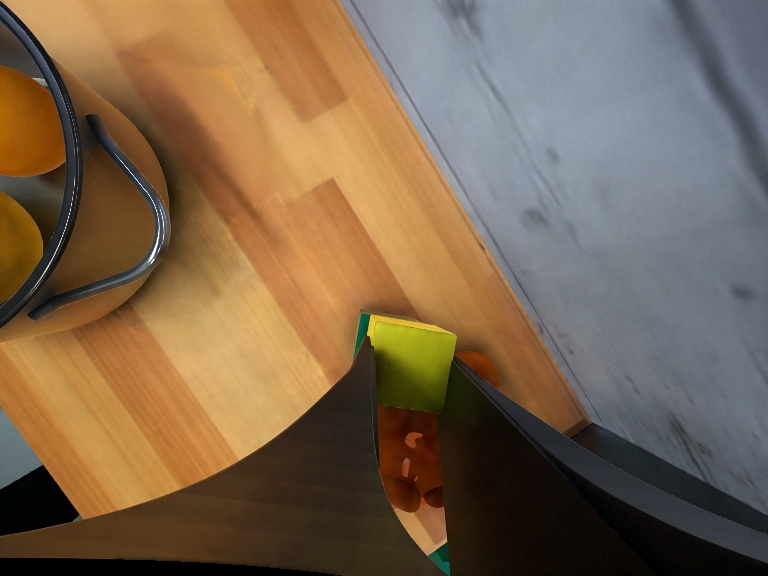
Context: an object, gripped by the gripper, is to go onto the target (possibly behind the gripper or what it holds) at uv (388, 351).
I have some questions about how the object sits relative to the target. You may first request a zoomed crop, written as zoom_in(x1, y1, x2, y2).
zoom_in(310, 260, 490, 440)
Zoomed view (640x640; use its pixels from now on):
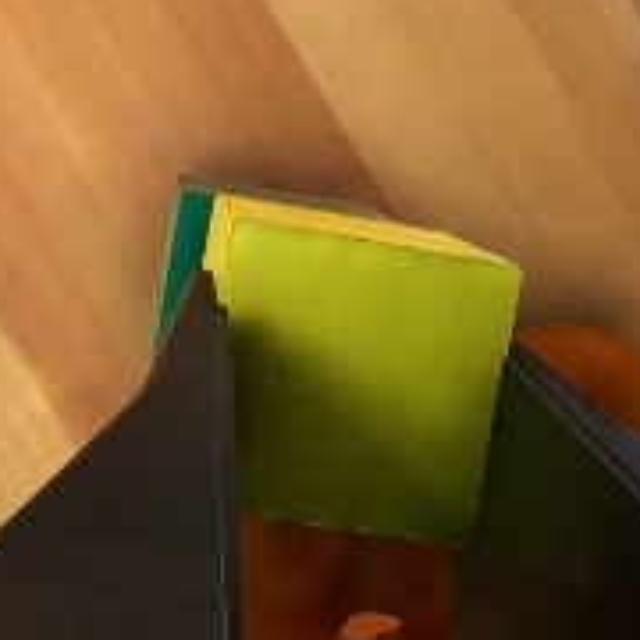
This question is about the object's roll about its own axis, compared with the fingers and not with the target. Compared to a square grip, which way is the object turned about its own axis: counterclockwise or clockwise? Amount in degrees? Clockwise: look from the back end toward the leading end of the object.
1° counterclockwise
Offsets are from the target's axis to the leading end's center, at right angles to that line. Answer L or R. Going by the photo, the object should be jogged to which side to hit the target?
L
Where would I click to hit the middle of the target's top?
(277, 325)
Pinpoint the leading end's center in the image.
(312, 326)
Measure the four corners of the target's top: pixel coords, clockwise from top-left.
(181, 189), (412, 226), (372, 458), (140, 425)
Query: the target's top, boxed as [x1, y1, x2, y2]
[140, 189, 412, 458]
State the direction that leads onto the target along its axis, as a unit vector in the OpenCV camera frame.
[-0.10, -0.01, 1.00]
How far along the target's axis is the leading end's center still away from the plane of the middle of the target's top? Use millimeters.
Hard to tell from nearly end-on: probably 0 to 7 mm. A look from the side would help.
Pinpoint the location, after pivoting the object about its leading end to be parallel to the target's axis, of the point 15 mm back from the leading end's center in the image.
(331, 354)
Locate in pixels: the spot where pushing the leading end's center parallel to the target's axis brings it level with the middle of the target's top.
(309, 322)
